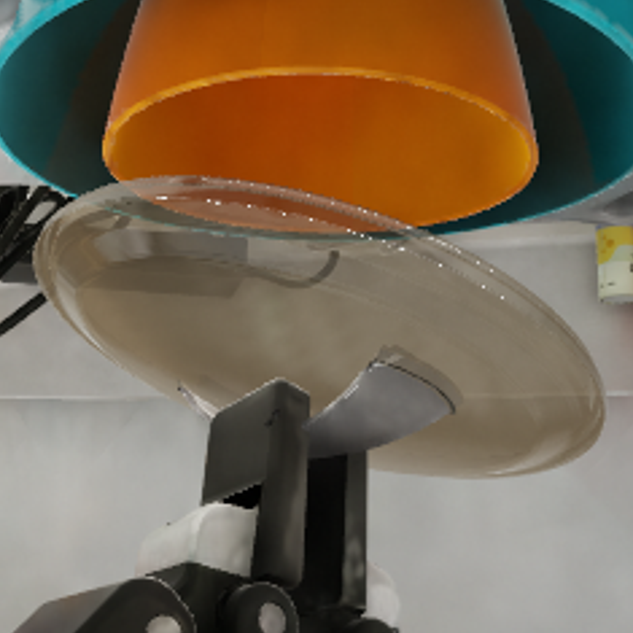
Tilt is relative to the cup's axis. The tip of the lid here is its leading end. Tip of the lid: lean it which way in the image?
Left

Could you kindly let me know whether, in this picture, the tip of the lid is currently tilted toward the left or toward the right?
The tip is tilted toward the right.

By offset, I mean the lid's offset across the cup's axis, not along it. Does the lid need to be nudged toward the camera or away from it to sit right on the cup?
Toward it

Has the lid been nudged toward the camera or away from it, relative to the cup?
Away from it

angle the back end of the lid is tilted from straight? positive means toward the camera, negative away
+15.0°
